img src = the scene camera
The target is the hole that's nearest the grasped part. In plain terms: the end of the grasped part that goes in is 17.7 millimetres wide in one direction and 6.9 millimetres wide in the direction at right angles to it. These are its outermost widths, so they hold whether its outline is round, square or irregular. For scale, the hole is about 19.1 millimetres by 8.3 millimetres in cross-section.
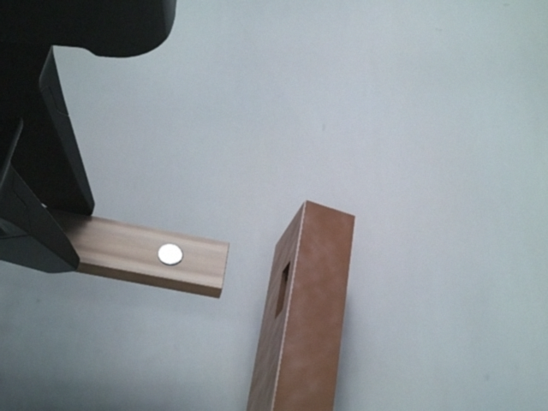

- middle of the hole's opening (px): [282, 290]
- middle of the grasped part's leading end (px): [224, 270]
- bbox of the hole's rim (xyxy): [274, 259, 290, 320]
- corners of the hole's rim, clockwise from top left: [290, 259], [282, 309], [274, 320], [282, 271]
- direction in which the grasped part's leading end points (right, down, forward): [0.98, 0.19, 0.09]
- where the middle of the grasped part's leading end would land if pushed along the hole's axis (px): [284, 288]
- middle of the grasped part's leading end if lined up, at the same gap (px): [223, 271]
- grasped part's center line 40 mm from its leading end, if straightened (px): [104, 233]
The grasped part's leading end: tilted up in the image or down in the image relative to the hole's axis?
up
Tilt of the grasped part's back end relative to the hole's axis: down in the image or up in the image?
down
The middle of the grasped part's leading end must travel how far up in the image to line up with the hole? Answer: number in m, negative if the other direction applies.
-0.001
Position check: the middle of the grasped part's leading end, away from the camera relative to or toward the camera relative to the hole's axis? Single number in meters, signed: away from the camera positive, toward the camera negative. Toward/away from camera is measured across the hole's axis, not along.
-0.002
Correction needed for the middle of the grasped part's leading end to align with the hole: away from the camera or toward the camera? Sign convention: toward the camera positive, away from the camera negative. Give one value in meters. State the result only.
-0.002
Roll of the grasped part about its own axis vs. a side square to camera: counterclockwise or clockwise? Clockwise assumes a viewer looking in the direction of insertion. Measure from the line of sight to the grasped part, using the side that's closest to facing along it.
counterclockwise
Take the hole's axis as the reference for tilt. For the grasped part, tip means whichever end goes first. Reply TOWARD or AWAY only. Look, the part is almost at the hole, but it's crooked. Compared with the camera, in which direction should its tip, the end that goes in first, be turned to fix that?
AWAY
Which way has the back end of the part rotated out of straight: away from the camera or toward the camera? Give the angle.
Away from the camera, 5°
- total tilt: 8 degrees
